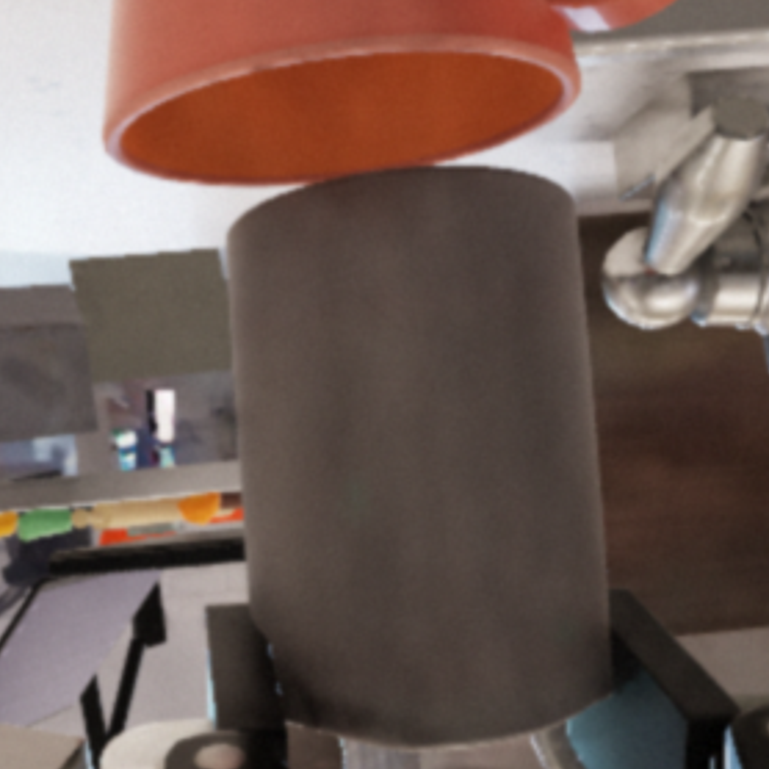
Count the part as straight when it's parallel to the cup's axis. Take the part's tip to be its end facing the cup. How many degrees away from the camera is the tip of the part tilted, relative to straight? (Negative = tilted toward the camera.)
6°
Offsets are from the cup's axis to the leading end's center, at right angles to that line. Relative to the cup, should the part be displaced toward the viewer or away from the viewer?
Toward the viewer
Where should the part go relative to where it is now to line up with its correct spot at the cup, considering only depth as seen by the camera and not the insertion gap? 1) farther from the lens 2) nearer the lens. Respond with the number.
2
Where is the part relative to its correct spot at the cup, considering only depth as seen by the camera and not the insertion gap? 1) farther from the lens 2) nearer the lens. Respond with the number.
1
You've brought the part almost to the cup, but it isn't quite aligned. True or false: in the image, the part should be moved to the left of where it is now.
True
